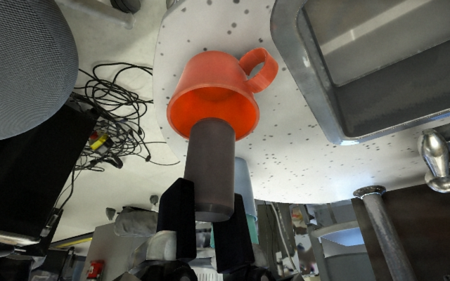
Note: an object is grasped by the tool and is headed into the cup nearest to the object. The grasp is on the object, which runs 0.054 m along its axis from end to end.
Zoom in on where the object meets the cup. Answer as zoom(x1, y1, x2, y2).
zoom(70, 20, 310, 260)
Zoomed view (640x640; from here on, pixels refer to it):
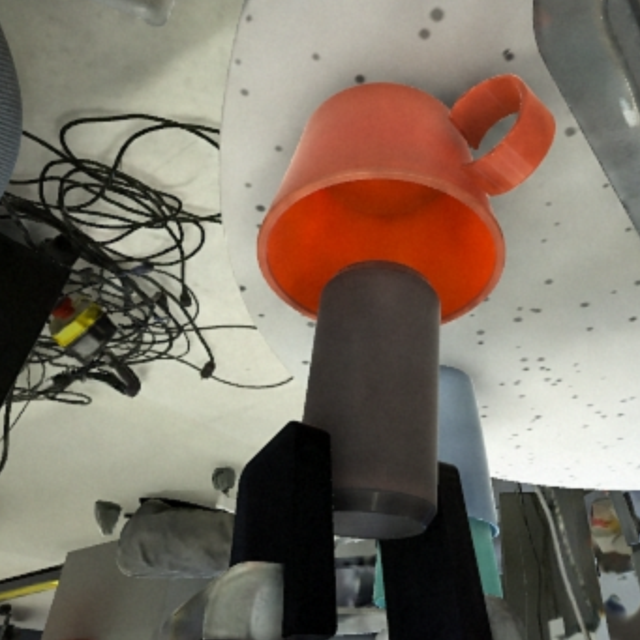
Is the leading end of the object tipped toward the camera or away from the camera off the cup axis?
toward
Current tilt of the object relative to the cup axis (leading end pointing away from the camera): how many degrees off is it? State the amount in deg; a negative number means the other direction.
-4
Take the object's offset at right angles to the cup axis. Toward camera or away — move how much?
2.4 mm toward the camera.
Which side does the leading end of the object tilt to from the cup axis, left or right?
right
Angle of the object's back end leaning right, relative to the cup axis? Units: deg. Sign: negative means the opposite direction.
-3
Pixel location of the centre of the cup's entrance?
(382, 267)
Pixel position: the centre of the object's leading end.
(381, 290)
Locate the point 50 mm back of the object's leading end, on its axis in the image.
(364, 506)
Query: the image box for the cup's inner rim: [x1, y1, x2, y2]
[266, 180, 496, 330]
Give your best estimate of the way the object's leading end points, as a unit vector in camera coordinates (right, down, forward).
[0.04, -0.86, 0.52]
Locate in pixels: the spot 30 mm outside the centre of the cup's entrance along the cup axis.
(379, 377)
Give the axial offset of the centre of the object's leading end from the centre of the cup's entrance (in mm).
5.1 mm
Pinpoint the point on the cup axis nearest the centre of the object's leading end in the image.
(381, 284)
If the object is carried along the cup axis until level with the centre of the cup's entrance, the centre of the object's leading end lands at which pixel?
(381, 273)
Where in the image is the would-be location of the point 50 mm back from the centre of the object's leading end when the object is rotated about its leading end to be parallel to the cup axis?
(376, 501)
